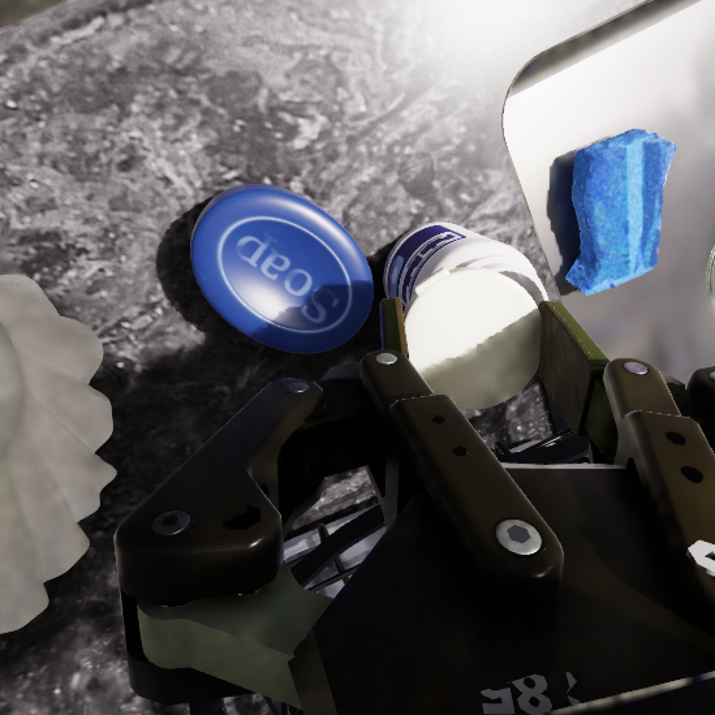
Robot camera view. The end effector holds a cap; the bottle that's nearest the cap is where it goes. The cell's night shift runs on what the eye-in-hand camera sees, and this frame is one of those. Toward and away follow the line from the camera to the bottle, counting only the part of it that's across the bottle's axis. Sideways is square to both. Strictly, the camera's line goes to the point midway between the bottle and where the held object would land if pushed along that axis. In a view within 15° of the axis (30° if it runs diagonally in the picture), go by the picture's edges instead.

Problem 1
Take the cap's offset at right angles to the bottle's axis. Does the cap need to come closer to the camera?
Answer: No.

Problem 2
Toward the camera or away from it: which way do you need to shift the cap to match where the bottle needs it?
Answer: Away

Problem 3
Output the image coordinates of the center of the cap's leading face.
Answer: (468, 334)

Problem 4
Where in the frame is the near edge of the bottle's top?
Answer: (461, 290)

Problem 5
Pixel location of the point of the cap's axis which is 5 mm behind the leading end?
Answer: (471, 339)

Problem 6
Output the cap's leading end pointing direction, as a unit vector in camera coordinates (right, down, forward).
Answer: [0.00, -0.15, 0.99]

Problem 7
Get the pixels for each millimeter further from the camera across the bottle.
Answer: 2.5

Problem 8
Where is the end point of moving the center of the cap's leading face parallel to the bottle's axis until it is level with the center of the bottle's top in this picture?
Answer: (453, 323)

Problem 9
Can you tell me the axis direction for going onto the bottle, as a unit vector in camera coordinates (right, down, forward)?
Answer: [-0.24, -0.23, 0.94]

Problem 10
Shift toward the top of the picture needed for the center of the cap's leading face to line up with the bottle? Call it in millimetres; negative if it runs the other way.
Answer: 10.3

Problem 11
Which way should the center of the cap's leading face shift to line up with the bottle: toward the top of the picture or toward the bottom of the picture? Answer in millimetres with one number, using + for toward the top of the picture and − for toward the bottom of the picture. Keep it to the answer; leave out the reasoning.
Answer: 10.3

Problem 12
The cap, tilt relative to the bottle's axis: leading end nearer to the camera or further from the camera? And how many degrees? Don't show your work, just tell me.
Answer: Further, 14.1 degrees

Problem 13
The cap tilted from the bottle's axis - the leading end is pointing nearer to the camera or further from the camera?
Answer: Further

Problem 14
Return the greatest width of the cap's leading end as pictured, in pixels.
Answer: 139 px

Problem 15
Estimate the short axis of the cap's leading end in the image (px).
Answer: 133 px

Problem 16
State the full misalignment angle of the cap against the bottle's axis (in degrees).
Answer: 14.6 degrees
